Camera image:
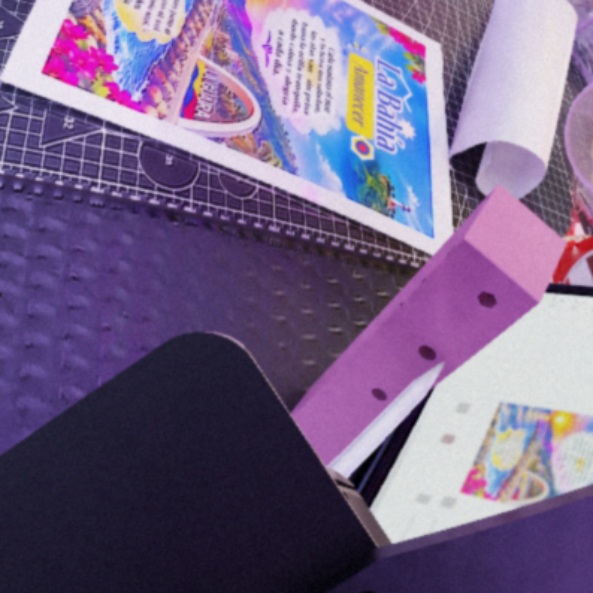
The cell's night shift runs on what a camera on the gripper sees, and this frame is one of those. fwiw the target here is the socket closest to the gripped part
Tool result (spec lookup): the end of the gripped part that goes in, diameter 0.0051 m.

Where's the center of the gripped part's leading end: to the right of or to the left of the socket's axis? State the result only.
right
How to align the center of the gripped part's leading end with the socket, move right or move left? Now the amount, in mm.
left, 6.8 mm
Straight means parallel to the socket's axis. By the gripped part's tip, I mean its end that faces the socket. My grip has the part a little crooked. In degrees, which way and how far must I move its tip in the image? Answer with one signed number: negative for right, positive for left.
8.2°
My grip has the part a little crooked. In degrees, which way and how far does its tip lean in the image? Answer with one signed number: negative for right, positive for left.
-8.2°
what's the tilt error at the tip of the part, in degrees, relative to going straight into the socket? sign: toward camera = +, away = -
-11.2°
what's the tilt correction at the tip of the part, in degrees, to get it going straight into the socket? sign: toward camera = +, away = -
+11.2°
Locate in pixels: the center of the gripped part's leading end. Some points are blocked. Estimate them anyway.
(443, 362)
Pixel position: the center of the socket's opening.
(427, 352)
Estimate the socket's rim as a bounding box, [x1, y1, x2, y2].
[418, 345, 436, 360]
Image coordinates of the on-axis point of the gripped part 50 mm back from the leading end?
(371, 438)
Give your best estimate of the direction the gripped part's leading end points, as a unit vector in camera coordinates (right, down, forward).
[0.63, -0.46, 0.63]
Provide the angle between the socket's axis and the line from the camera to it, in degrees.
49.6°
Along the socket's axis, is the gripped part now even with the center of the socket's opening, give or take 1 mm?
yes
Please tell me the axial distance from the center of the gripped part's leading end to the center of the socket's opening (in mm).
0.6 mm
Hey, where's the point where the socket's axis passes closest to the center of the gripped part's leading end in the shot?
(426, 353)
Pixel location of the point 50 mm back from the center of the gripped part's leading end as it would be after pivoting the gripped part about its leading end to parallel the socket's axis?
(379, 467)
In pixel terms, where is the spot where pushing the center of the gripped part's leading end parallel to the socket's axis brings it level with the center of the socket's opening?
(444, 361)
